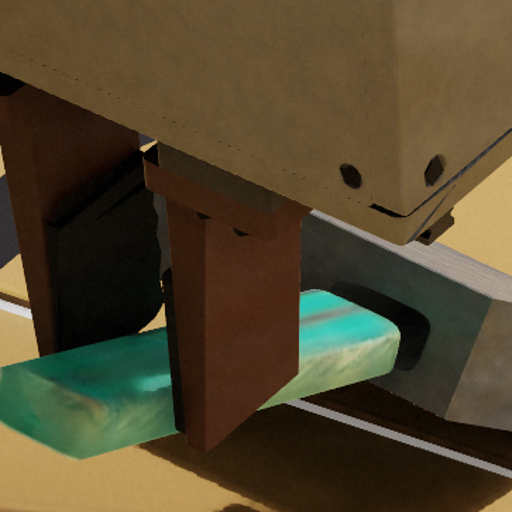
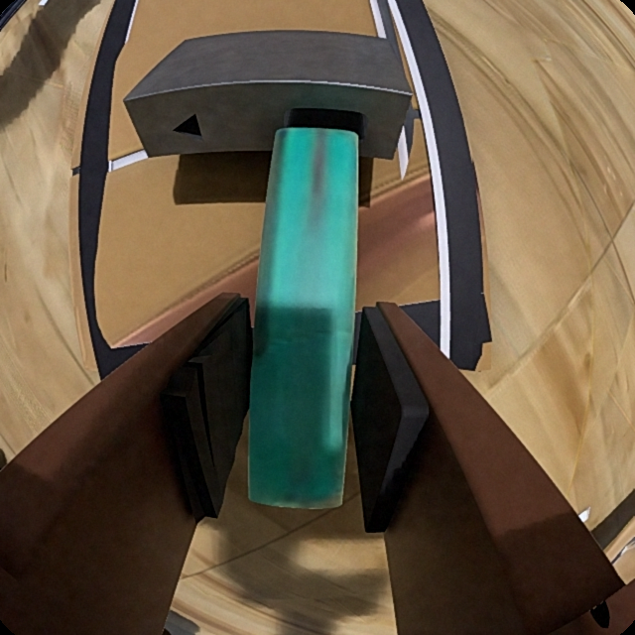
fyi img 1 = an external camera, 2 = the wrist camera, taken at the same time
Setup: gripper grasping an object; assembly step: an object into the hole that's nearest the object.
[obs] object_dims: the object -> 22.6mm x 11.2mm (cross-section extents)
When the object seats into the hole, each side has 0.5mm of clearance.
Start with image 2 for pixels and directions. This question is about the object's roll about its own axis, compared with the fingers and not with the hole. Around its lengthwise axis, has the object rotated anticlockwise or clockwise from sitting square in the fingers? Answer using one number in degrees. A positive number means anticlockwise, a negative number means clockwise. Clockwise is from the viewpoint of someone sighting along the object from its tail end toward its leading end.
-1
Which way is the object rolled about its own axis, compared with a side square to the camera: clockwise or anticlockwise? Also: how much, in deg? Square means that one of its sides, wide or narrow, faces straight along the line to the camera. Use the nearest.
Anticlockwise, 1°
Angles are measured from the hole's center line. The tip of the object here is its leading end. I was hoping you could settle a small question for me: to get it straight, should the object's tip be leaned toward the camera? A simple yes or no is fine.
No
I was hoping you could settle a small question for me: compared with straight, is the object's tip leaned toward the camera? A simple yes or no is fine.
Yes
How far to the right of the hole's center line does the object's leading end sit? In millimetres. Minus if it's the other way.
-2.2
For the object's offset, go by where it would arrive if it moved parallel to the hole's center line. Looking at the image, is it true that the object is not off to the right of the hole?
Yes
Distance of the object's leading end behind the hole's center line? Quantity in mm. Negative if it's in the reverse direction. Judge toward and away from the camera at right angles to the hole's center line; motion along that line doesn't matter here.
2.2
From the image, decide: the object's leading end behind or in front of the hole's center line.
Behind
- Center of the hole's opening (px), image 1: (374, 325)
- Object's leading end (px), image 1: (354, 330)
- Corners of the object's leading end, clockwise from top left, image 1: (316, 283), (406, 325), (393, 377), (303, 334)
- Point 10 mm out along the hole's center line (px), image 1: (348, 320)
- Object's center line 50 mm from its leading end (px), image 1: (197, 371)
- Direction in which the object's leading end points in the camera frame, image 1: [0.55, -0.12, 0.82]
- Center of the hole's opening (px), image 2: (325, 126)
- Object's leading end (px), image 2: (317, 136)
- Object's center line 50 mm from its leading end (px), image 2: (304, 313)
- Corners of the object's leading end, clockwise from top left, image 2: (277, 123), (357, 127), (352, 149), (280, 146)
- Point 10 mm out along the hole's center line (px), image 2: (324, 146)
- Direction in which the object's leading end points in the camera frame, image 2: [0.06, -0.99, 0.09]
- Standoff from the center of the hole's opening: 2.4 mm
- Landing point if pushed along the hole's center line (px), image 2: (317, 131)
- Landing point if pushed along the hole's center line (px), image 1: (360, 331)
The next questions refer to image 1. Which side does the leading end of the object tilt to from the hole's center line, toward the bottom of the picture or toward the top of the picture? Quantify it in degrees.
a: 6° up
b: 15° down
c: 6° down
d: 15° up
d
